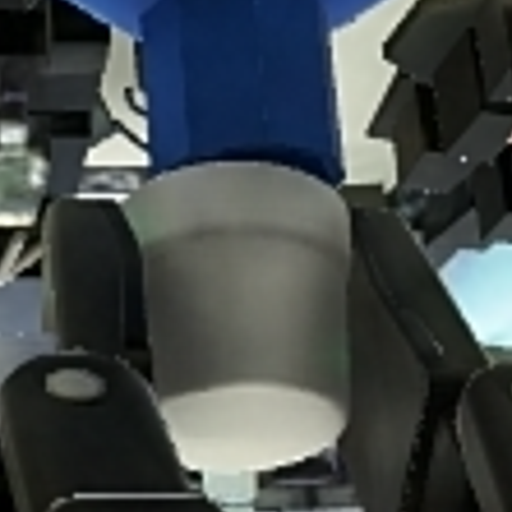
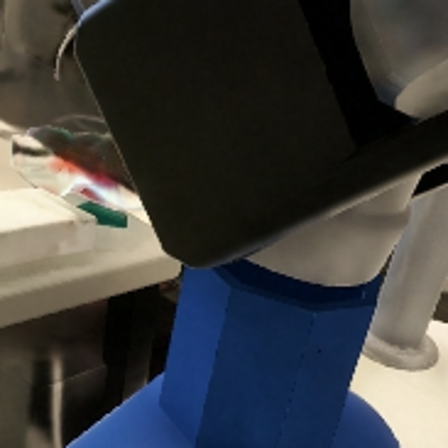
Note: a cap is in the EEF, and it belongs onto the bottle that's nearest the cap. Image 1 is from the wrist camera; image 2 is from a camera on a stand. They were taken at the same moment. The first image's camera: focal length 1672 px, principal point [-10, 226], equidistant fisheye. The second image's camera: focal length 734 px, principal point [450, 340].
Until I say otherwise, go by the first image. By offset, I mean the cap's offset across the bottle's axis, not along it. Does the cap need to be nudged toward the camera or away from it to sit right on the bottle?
Toward it
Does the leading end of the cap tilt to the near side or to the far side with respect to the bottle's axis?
Far side
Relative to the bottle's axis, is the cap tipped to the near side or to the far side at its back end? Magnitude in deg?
12° to the near side
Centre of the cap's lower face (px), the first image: [227, 228]
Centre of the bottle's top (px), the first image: [249, 181]
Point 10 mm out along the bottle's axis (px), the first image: [256, 274]
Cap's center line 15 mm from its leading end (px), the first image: [235, 357]
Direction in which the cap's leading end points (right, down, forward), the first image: [0.02, -0.85, 0.53]
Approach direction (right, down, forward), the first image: [-0.02, -0.94, 0.34]
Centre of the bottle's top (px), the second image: [292, 262]
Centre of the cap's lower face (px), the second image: [272, 211]
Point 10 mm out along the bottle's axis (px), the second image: [316, 171]
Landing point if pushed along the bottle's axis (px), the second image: [264, 241]
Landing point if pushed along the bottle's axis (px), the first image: [225, 197]
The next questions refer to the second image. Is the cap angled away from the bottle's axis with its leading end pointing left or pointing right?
Left
